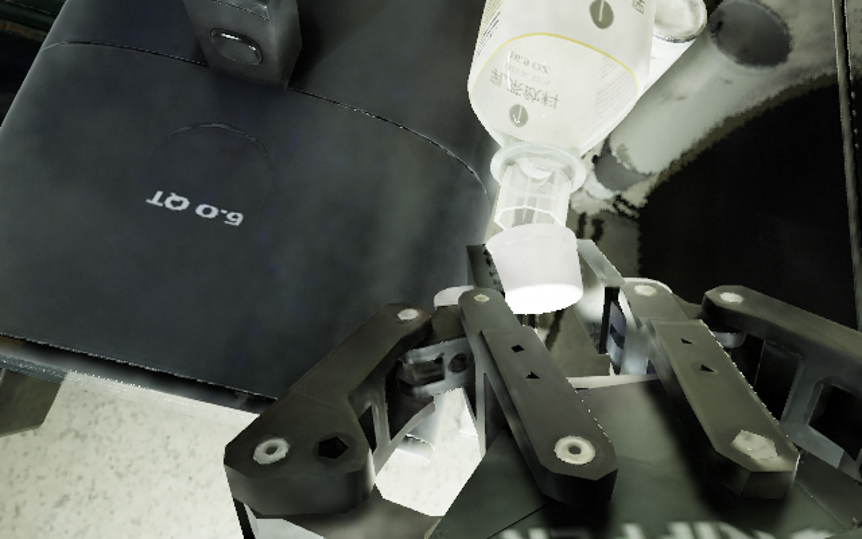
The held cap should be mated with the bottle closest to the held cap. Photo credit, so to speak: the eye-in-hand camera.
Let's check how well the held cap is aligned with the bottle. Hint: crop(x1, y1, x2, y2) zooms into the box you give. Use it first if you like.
crop(460, 160, 610, 310)
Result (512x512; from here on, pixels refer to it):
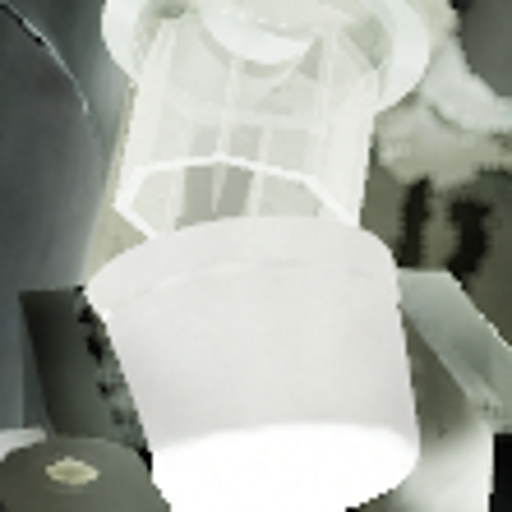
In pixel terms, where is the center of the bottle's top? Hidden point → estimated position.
[233, 215]
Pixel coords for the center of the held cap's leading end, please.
[235, 286]
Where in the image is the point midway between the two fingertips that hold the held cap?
[226, 374]
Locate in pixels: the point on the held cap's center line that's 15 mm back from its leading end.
[255, 433]
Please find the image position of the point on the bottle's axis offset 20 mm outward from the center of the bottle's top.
[201, 402]
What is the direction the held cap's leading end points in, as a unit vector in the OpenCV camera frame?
[-0.04, -0.92, 0.39]
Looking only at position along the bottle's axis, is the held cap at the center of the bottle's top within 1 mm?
No
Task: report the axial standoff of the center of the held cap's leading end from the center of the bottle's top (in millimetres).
8.7 mm
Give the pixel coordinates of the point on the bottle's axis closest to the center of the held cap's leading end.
[219, 295]
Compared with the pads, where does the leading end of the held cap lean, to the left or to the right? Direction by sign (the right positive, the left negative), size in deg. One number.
0
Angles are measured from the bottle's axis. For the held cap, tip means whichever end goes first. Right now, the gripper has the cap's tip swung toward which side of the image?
Left
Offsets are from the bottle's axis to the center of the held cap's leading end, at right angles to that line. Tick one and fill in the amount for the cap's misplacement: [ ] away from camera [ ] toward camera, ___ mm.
Toward camera, 2.6 mm
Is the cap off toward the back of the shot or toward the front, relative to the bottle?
Toward the front
